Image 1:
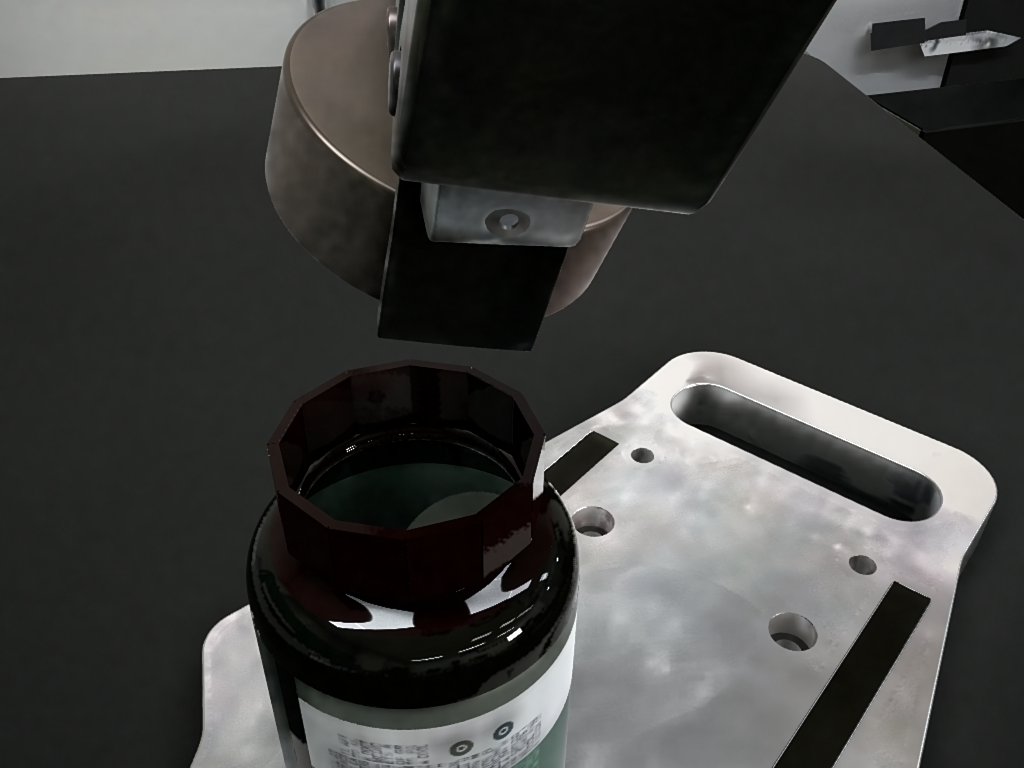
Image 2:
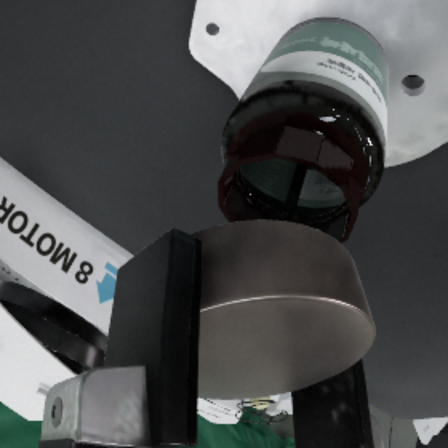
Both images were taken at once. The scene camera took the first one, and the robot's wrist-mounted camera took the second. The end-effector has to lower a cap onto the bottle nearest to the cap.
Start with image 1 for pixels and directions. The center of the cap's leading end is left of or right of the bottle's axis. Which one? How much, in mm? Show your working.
Leading end at (440, 198), bottle at (407, 438)
Gap along the axis ≈ 41.1 mm
Pushed straight on, it lands at (447, 404)
Its miss has a component of 42.2 px right
Scale that way ≈ 5.6 px/mm
Offset = 42.2 / 5.6 = 7.5 mm
Answer: right, 7.5 mm
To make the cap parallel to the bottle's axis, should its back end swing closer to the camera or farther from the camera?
farther
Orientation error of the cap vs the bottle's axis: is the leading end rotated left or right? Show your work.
Leading end at (440, 198)
10 mm back along its center line: (458, 148)
If it were straight, that would be at (438, 138)
The difference has a component of 19.7 px right
At about 6.62 px/mm, that's 19.7 / 6.62 = 3.0 mm
Its back end leans asin(3.0 / 10) = 17° that way, so its leading end points left
Answer: left
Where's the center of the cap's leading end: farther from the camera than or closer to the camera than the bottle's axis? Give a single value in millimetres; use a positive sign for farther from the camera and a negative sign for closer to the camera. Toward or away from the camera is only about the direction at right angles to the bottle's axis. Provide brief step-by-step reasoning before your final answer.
Image 1: leading end at (440, 198), bottle at (407, 438)
Image 2: leading end at (248, 295), bottle at (284, 210)
Let g be the gap along the axis, d the offset away from image 1's camera, and s the offset to the right in image 1
s ≈ 7.5 mm
In image 1 it looks 37.4 mm out along the axis: 0.77 g + 0.64 d - 0.02 s = 37.4
In image 2 it looks 22.6 mm out along the axis: 0.74 g - 0.42 d - 0.52 s = 22.6
Solving: g = 41.1 mm, d = 9.3 mm
Answer: 9.3
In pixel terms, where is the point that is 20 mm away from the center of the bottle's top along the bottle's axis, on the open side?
(400, 344)
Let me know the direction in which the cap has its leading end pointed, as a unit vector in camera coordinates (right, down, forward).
[-0.33, 0.63, 0.70]
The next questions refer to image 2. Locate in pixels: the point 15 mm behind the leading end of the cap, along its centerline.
(256, 350)
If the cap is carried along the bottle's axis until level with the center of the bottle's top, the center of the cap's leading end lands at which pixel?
(284, 184)
